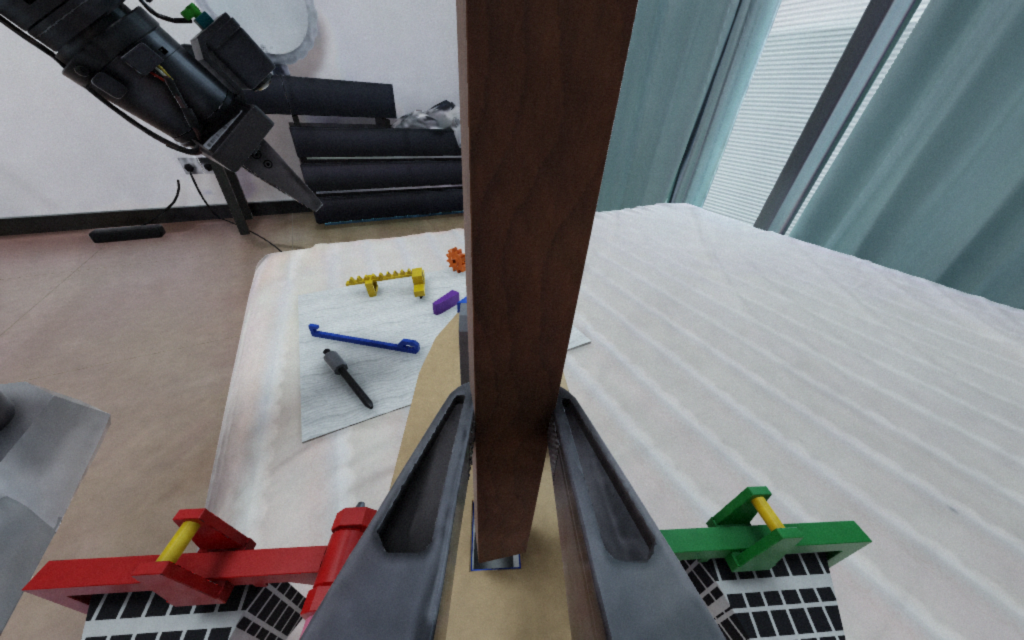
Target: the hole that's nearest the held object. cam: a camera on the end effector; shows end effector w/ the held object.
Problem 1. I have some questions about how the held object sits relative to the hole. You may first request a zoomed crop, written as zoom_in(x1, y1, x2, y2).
zoom_in(420, 440, 620, 640)
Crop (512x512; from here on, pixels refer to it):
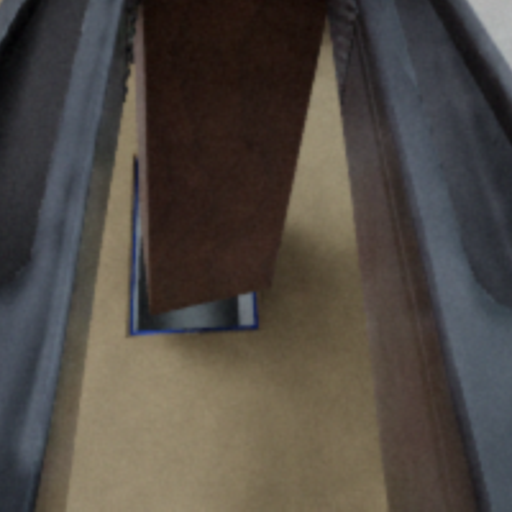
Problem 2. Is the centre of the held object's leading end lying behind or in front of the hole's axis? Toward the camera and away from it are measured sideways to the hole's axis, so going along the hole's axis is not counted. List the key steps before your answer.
Lower end at (201, 236), hole at (193, 235)
Gap along the axis ≈ 8.4 mm
Pushed straight in, it lands at (199, 255)
Its miss has a component of 19.5 px toward the viewer
Scale that way ≈ 5.79 px/mm
Offset = 19.5 / 5.79 = 3.4 mm
Final answer: In front
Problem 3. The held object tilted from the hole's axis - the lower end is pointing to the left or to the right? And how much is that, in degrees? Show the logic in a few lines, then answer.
Lower end at (201, 236)
50 mm back along its center line: (210, 97)
If it were straight, that would be at (212, 95)
The difference has a component of 2.3 px to the left
At about 6.54 px/mm, that's 2.3 / 6.54 = 0.4 mm
Its rear end leans asin(0.4 / 50) = 0° that way
Final answer: 0°
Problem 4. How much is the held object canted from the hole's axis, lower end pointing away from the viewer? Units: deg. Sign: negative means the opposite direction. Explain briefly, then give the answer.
Lower end at (201, 236)
50 mm back along its center line: (210, 97)
If it were straight, that would be at (212, 95)
The difference has a component of 2.1 px toward the viewer
At about 6.43 px/mm, that's 2.1 / 6.43 = 0.3 mm
Its rear end leans asin(0.3 / 50) = 0° that way
Final answer: 0
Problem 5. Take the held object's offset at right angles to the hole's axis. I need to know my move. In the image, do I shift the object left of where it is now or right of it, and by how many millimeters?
Left of it, 1.6 mm
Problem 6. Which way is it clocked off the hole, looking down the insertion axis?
Counterclockwise
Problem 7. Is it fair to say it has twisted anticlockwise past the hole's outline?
Yes
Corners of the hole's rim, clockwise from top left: (134, 154), (248, 150), (260, 328), (127, 335)
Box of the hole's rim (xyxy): [127, 150, 260, 335]
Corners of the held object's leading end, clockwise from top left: (137, 186), (244, 165), (270, 290), (151, 318)
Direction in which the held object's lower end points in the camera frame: [-0.05, 0.82, 0.58]
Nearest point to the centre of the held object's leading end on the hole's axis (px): (194, 216)
